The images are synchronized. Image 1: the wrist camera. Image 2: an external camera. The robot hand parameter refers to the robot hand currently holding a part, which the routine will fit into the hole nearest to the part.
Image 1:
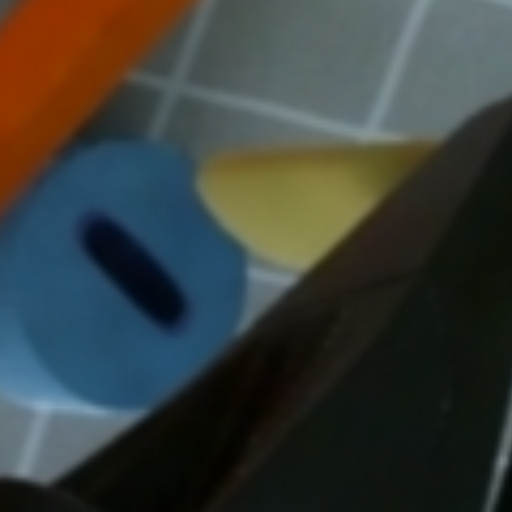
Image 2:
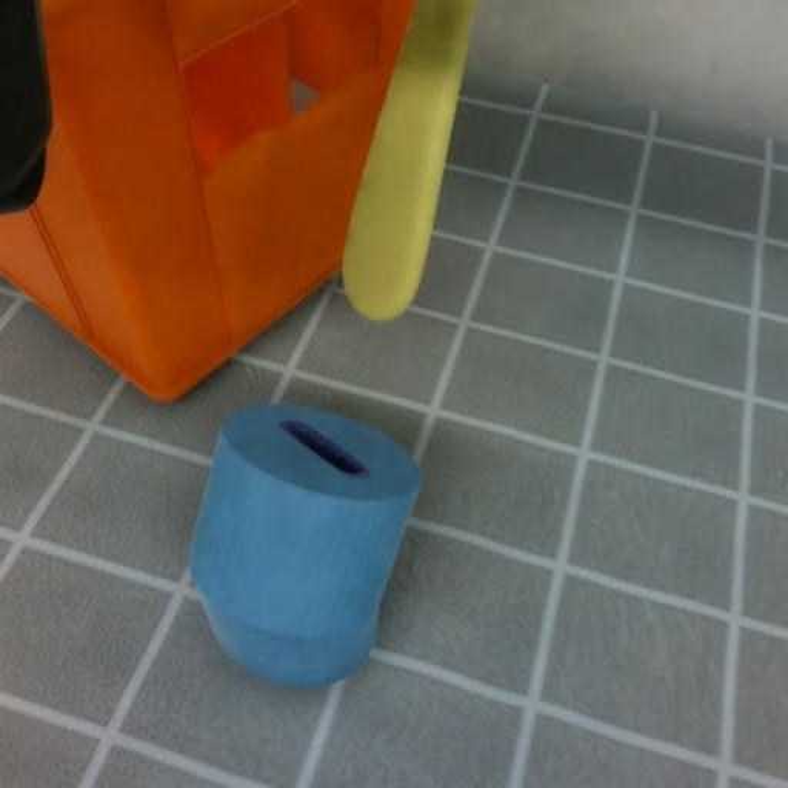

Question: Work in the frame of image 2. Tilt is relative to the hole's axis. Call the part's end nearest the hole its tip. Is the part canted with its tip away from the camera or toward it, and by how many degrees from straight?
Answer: Tip away from the camera, 2°

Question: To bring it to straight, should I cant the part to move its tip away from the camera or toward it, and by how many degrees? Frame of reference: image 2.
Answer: Tip toward the camera, 2°

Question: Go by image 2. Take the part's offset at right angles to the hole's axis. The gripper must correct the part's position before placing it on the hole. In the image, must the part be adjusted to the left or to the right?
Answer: To the left

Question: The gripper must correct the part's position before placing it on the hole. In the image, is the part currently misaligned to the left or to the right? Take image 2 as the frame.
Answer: To the right

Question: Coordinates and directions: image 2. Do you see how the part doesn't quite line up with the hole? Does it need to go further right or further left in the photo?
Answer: It needs to go further left.

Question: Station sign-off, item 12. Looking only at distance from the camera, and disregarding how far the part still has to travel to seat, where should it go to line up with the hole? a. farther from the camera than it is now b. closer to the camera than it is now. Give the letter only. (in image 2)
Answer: b

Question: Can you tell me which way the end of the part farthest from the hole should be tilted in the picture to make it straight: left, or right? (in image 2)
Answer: Right

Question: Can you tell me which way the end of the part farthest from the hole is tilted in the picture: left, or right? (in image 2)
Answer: Left
